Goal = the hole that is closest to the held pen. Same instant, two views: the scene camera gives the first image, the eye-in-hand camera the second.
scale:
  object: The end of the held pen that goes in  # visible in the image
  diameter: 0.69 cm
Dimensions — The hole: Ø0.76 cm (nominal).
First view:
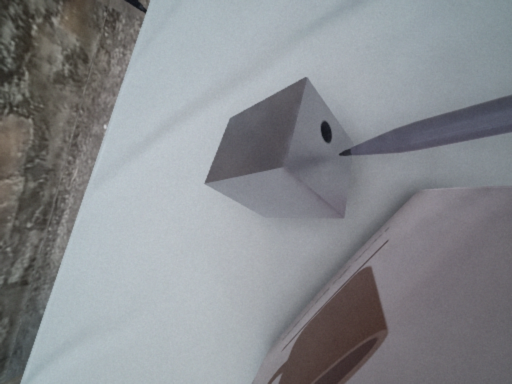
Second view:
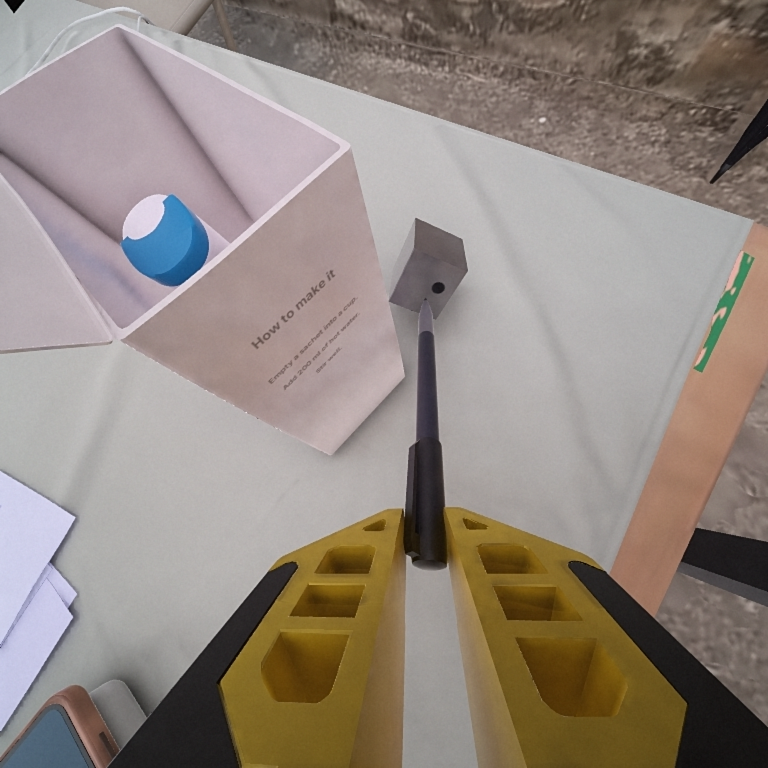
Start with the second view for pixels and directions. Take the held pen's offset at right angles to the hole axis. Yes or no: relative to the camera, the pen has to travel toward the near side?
Yes

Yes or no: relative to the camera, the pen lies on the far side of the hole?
Yes

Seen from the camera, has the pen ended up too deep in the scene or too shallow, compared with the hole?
Too deep

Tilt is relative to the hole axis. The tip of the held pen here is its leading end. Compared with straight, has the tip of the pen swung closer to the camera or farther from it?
farther

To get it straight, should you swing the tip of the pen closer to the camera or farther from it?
closer

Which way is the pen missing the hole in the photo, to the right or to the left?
It's missing it to the left.
